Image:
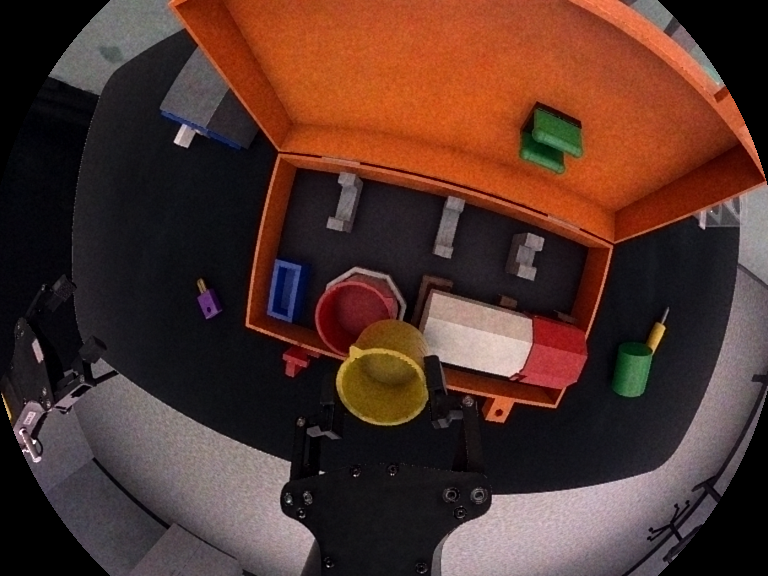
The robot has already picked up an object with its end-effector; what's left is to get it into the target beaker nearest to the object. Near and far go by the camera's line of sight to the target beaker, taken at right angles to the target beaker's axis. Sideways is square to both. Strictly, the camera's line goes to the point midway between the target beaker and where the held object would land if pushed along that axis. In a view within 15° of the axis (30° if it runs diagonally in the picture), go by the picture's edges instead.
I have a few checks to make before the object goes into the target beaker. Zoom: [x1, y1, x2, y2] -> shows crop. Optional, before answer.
[250, 190, 520, 460]
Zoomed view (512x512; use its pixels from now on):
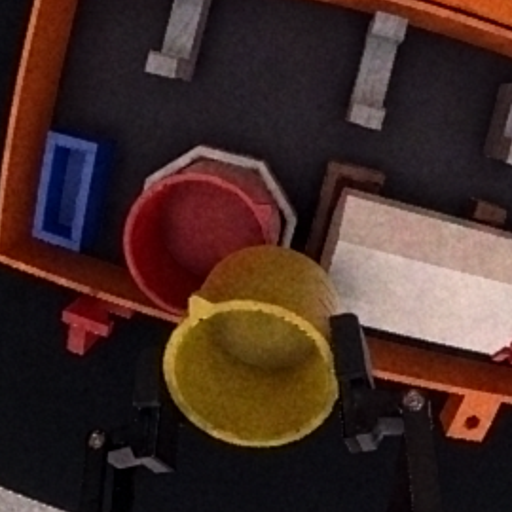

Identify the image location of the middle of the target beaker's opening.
(194, 248)

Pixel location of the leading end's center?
(269, 310)

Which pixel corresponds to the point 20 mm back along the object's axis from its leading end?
(261, 339)

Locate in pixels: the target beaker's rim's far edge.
(167, 304)

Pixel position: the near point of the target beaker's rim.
(224, 187)

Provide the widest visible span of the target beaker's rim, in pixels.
139

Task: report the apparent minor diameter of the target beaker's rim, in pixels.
128

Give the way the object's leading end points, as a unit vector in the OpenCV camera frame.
[0.15, -0.22, 0.96]

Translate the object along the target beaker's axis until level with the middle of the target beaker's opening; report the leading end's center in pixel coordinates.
(273, 296)

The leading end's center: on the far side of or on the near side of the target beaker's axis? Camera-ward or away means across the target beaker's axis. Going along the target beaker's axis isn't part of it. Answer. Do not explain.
far side

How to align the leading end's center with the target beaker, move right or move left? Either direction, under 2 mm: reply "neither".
left

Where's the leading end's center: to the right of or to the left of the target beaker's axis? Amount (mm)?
33.5 mm right

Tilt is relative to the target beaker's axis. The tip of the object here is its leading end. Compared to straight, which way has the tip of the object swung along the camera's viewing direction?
Toward the camera

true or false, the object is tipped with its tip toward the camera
true
